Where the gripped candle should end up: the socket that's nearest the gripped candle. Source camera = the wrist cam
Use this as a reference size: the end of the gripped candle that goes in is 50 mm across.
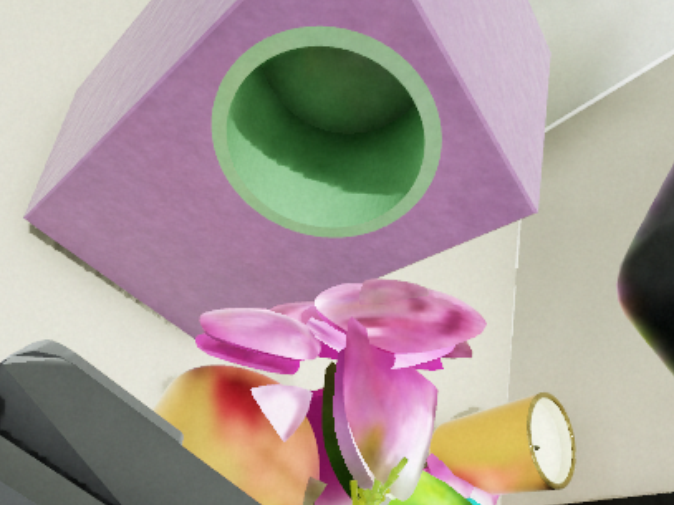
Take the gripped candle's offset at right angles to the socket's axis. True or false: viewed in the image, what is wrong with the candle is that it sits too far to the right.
False

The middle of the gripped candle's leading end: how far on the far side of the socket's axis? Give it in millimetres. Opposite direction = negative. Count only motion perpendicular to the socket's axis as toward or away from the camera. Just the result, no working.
30.7

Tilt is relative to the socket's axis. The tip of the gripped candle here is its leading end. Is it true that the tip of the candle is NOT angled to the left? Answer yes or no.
yes

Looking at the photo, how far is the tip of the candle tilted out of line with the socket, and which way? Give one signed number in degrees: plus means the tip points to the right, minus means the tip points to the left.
9°

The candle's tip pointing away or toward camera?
away
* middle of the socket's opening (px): (322, 151)
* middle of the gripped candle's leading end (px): (246, 427)
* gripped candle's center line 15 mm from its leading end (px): (227, 469)
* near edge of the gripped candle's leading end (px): (263, 369)
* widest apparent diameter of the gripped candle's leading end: 172 px
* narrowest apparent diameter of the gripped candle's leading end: 106 px
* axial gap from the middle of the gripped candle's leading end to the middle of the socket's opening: 66.5 mm
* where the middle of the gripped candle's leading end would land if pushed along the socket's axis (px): (292, 234)
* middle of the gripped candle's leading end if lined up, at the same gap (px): (271, 374)
